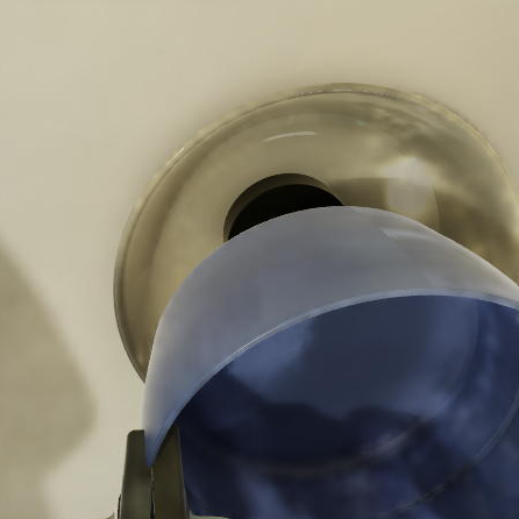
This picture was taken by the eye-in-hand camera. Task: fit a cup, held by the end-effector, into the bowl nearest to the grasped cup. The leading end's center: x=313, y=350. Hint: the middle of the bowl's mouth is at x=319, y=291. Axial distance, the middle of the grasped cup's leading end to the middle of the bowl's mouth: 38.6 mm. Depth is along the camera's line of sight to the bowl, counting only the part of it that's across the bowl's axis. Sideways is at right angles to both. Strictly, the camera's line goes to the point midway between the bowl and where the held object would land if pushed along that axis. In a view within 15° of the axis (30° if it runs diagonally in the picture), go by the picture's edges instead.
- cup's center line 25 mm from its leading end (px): x=339, y=407
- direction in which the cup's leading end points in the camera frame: [-0.07, -0.51, 0.85]
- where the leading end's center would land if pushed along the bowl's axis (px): x=286, y=290
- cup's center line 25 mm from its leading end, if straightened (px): x=335, y=401
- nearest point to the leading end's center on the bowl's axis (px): x=351, y=351

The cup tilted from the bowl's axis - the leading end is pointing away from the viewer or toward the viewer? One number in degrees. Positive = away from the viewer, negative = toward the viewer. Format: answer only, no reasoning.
-6

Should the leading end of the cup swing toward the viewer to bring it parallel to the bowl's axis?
no

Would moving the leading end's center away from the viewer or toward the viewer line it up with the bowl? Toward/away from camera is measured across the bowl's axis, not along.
away

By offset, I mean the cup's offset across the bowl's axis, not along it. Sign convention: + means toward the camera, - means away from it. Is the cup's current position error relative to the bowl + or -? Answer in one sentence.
The error is +.

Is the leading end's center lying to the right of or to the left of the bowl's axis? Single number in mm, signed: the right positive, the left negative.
-9.8
